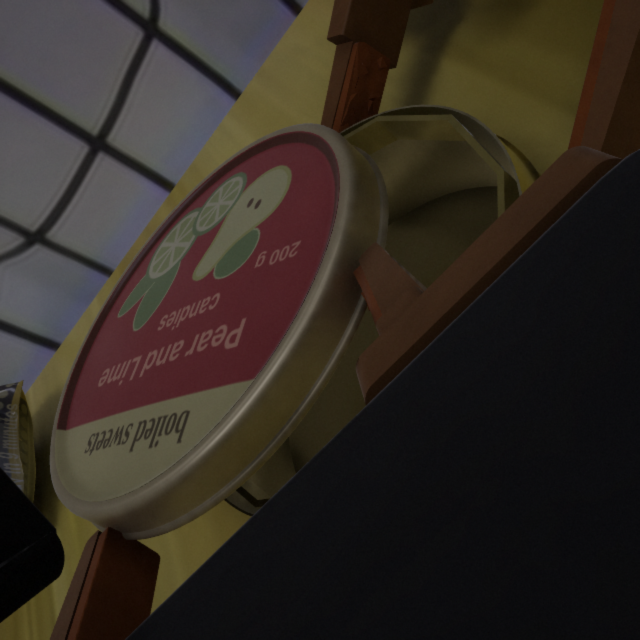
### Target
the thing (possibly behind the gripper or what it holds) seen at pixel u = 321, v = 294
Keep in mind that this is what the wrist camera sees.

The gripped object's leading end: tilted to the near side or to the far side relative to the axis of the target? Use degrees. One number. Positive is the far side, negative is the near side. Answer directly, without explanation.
-5
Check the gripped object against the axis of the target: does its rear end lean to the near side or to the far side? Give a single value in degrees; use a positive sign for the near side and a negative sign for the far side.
-5
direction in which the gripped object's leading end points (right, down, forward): [0.68, 0.51, 0.52]
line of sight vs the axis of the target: 54°
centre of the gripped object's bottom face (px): (217, 323)
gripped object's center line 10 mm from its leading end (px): (183, 300)
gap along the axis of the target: 10 mm
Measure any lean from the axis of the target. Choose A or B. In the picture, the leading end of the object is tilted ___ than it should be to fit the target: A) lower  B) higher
A
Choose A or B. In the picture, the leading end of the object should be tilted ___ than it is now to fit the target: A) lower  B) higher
B
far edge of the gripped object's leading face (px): (156, 282)
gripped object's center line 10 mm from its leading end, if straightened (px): (181, 305)
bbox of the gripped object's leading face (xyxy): [81, 146, 390, 540]
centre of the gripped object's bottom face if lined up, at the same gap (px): (289, 275)
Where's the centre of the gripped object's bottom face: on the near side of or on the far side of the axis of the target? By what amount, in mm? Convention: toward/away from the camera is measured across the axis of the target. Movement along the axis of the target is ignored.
far side, 16 mm
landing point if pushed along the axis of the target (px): (249, 339)
